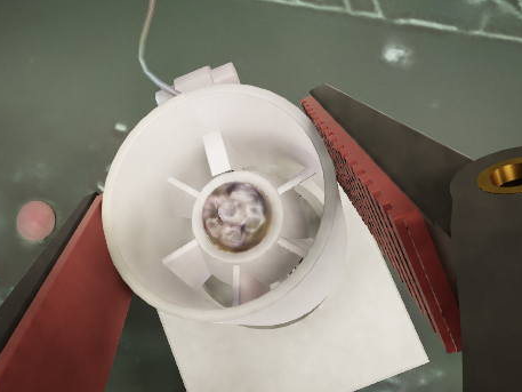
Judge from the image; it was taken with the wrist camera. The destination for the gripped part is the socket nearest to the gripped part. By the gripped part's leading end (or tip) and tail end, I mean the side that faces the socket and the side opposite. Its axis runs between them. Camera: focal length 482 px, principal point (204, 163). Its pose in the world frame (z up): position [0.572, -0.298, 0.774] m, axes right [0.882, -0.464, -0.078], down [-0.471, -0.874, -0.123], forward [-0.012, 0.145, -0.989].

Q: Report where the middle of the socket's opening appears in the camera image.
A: (261, 250)
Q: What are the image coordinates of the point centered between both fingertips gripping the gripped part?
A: (217, 178)
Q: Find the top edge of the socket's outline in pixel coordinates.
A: (260, 174)
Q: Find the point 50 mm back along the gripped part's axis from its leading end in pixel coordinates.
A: (216, 198)
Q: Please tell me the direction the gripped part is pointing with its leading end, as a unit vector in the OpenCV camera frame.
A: [0.32, 0.32, 0.89]
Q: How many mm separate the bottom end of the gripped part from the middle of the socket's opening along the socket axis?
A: Unclear from nearly end-on: roughly 15 to 35 mm. A look from the side would help.
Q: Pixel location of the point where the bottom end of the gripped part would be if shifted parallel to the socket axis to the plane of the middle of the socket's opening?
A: (258, 235)
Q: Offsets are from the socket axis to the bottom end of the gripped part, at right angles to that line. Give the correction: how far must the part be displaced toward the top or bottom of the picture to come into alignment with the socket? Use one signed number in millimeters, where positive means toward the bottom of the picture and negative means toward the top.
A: +5.4 mm
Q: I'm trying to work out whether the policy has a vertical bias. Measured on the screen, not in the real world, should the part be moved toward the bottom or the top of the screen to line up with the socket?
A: Bottom
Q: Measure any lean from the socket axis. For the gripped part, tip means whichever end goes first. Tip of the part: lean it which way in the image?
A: Left
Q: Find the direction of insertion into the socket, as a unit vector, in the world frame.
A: [0.00, 0.00, -1.00]
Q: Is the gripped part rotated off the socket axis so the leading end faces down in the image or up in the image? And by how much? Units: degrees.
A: Down, 12.2°
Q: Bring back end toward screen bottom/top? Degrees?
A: Toward screen bottom, 12.2°
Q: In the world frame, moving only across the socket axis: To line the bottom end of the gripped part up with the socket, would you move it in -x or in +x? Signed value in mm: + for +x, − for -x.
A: -1.4
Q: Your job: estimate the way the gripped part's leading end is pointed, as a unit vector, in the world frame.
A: [0.12, -0.30, -0.95]
